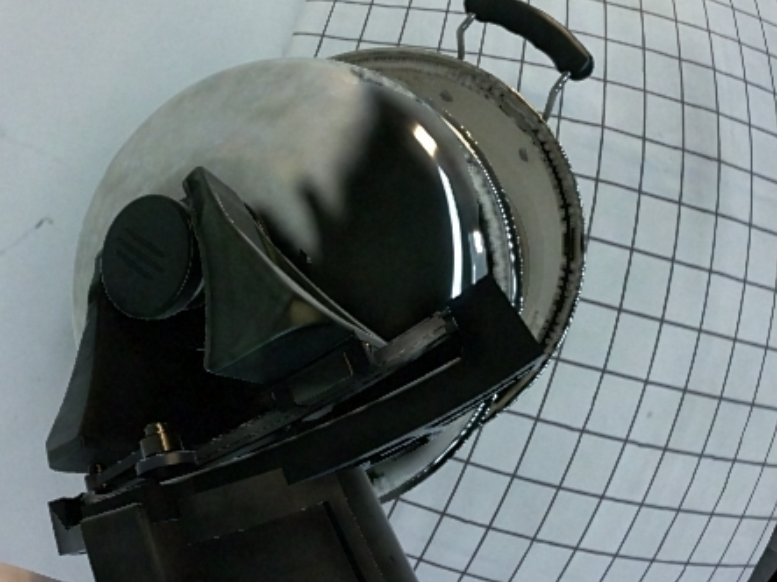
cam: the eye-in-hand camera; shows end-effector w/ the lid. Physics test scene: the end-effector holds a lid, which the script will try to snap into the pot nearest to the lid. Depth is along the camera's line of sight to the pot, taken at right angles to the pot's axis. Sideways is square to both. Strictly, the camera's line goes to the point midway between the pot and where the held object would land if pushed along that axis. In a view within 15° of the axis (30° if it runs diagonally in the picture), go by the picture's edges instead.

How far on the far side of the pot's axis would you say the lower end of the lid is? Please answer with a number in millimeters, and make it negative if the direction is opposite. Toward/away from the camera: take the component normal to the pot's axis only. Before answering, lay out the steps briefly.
Leading end at [260, 281], pot at [362, 233]
Gap along the axis ≈ 42.4 mm
Pushed straight in, it lands at [297, 290]
Its miss has a component of 34.9 px to the far side
Scale that way ≈ 1.82 px/mm
Offset = 34.9 / 1.82 = 19.2 mm
=> 19.2
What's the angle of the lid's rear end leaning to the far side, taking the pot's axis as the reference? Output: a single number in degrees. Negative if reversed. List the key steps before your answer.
If it were straight, the lid would be seen about 28° from end-on
It's seen about 27° from end-on
Its rear end leans 28 - 27 = 1° to the near side, so its leading end points to the far side
=> -1
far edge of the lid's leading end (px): [114, 197]
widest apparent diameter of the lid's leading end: 460 px
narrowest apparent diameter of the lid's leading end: 425 px
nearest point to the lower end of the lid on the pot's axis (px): [338, 212]
